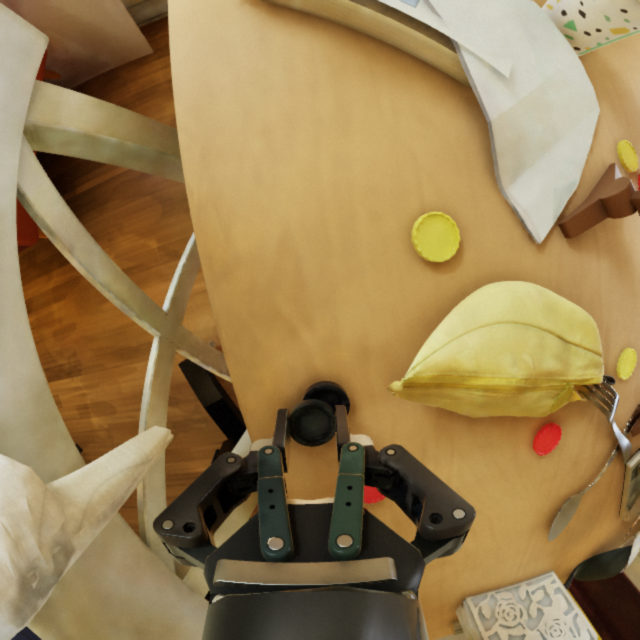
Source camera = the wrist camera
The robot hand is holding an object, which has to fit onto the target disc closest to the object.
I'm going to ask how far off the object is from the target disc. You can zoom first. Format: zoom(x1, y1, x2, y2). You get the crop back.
zoom(250, 340, 370, 460)
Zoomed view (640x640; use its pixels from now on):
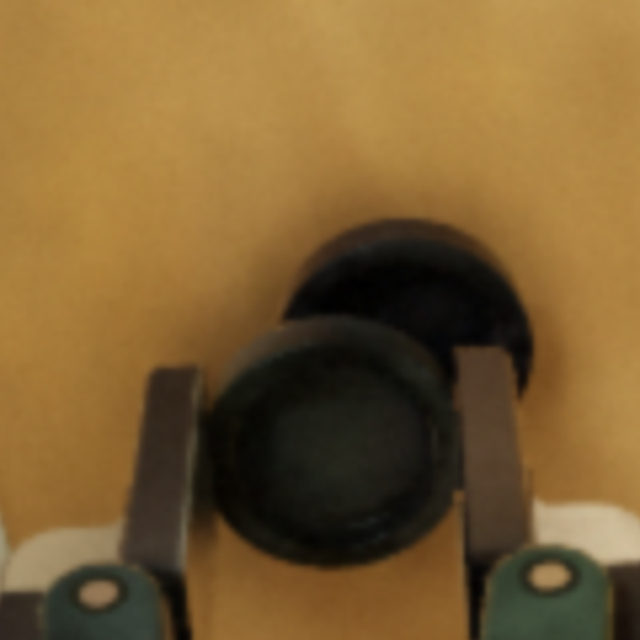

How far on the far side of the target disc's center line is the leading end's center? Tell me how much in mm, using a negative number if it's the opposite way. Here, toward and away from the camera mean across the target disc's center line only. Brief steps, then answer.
Leading end at (332, 430), target disc at (404, 358)
Gap along the axis ≈ 3.1 mm
Pushed straight on, it lands at (332, 418)
Its miss has a component of 54.9 px to the far side
Scale that way ≈ 7.21 px/mm
Offset = 54.9 / 7.21 = 7.6 mm
Answer: +7.6

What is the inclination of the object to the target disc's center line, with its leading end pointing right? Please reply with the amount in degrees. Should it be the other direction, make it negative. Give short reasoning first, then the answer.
Leading end at (332, 430)
10 mm back along its center line: (335, 471)
If it were straight, that would be at (333, 471)
The difference has a component of 1.2 px right
At about 8.66 px/mm, that's 1.2 / 8.66 = 0.1 mm
Its rear end leans asin(0.1 / 10) = 1° that way, so its leading end points left
Answer: -1

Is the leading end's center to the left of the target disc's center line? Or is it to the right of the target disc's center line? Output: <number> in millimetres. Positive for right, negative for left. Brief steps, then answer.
Leading end at (332, 430), target disc at (404, 358)
Gap along the axis ≈ 3.1 mm
Pushed straight on, it lands at (332, 418)
Its miss has a component of 76.5 px left
Scale that way ≈ 8.23 px/mm
Offset = 76.5 / 8.23 = 9.3 mm
Answer: -9.3

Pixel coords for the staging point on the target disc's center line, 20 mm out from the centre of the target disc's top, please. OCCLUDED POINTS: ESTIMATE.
(414, 437)
